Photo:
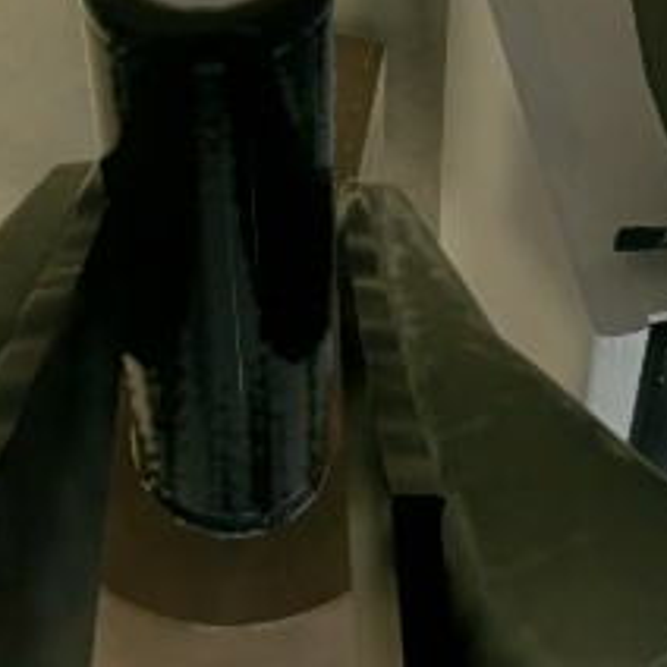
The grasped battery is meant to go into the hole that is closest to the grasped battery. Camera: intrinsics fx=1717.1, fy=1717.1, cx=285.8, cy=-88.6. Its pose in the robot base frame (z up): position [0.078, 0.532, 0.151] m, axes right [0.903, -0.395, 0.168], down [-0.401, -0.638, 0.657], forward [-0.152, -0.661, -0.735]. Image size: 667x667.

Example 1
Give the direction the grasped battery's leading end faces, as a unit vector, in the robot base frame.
[-0.39, -0.92, 0.02]
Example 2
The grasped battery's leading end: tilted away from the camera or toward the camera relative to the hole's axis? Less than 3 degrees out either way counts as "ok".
ok
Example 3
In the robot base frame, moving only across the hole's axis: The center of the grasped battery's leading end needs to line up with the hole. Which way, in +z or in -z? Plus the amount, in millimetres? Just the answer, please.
-z, 9.0 mm
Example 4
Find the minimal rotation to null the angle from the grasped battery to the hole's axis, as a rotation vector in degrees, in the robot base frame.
[1, 0, 1]
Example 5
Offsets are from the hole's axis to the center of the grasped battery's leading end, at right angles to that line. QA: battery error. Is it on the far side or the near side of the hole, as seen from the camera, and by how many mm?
Near side, 9.0 mm
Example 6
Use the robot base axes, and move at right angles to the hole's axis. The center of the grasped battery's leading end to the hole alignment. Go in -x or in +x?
+x
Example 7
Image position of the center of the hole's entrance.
[235, 428]
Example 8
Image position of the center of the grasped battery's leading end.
[234, 452]
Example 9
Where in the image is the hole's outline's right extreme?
[340, 417]
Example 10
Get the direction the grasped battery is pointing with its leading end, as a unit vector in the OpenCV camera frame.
[0.01, 0.76, 0.65]
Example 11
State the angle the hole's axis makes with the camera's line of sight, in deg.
31 degrees
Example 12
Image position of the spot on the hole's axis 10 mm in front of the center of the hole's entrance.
[230, 373]
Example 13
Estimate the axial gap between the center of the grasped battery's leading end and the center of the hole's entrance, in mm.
10.5 mm
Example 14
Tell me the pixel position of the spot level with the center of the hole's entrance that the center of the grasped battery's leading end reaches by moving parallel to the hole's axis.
[239, 508]
